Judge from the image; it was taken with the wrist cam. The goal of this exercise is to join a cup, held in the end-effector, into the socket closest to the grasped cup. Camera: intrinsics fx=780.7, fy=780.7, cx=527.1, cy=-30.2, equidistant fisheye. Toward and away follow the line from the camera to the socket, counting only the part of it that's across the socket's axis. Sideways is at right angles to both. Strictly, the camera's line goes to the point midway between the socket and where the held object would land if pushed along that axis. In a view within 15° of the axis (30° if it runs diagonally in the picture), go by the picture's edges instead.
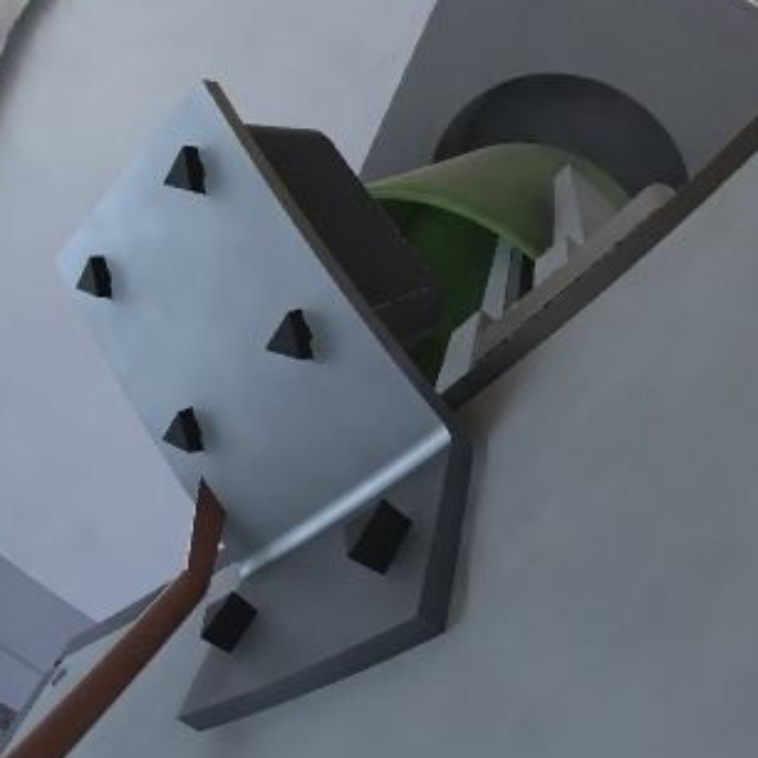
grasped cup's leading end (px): [523, 273]
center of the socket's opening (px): [555, 206]
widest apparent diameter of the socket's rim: 269 px
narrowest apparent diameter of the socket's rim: 248 px
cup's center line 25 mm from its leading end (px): [499, 297]
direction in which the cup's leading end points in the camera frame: [0.24, 0.12, 0.96]
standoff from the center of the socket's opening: 8.2 mm
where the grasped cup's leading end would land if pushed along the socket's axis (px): [530, 262]

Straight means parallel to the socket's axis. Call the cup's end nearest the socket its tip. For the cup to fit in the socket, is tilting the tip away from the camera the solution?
No

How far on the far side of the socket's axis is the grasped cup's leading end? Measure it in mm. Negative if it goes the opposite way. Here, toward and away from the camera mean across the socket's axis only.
19.7
